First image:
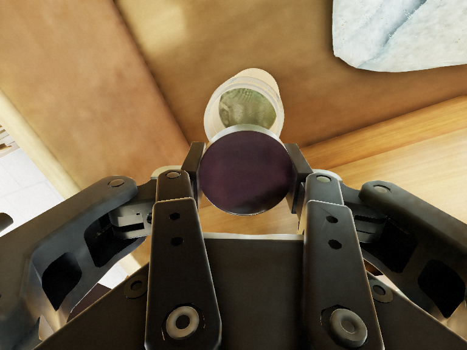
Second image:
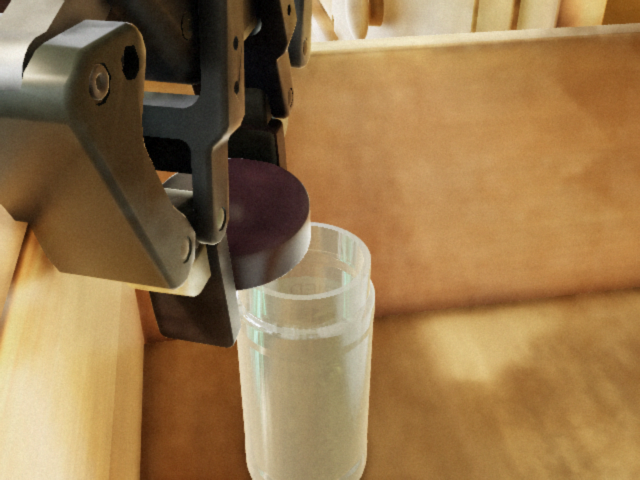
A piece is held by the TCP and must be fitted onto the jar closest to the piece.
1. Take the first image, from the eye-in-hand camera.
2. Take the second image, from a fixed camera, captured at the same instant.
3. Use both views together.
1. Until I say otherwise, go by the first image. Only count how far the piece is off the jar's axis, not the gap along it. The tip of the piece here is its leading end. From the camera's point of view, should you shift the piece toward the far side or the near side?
The near side
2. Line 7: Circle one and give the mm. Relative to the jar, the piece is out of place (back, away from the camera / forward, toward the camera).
Back, away from the camera, 19.1 mm
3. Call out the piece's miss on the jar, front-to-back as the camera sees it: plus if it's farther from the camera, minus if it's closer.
+19.1 mm
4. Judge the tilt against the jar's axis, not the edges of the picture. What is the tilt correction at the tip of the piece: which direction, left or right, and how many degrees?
Right, 6°
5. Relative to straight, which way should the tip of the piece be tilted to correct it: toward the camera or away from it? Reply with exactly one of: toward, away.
toward
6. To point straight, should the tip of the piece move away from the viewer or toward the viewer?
toward
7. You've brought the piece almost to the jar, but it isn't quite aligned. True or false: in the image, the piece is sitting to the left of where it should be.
False
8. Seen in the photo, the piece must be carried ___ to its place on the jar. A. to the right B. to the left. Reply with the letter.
B
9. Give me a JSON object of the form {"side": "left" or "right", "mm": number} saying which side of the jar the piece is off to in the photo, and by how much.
{"side": "right", "mm": 6.3}
